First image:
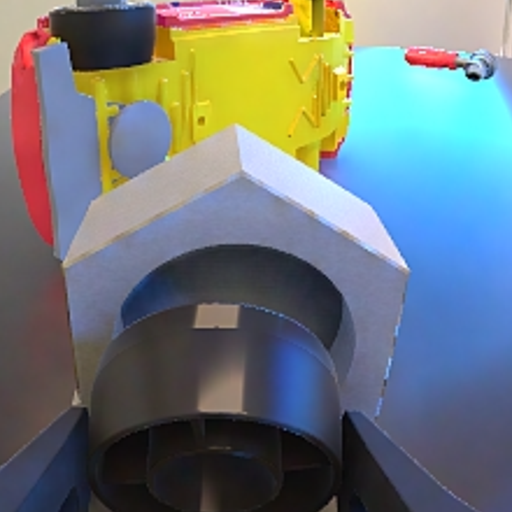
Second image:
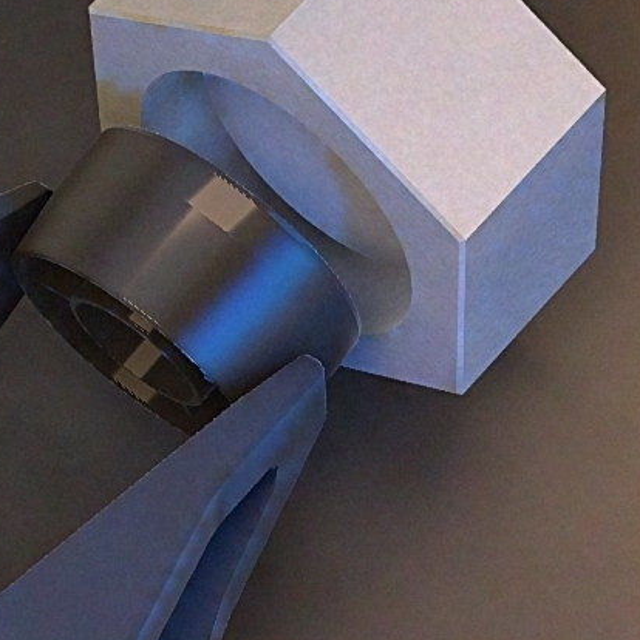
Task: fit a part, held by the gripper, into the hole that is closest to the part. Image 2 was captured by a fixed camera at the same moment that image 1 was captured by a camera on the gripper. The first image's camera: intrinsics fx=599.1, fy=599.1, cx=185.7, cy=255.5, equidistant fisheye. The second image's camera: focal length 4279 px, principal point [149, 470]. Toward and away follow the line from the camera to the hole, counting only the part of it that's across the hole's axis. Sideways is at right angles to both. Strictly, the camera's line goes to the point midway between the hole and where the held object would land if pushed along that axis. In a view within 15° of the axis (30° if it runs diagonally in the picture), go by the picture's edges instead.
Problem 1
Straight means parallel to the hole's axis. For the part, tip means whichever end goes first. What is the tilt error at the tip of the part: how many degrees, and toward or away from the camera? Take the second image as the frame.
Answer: 10° toward the camera
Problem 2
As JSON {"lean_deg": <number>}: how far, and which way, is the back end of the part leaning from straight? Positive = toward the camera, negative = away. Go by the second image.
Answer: {"lean_deg": -10}
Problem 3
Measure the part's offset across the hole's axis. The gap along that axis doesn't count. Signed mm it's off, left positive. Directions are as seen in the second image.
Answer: 1.4 mm
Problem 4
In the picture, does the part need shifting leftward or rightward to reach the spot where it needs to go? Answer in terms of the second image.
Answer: It needs shifting rightward.
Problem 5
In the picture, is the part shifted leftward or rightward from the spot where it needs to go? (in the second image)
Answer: It's shifted leftward.
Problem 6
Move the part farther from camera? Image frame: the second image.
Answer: No
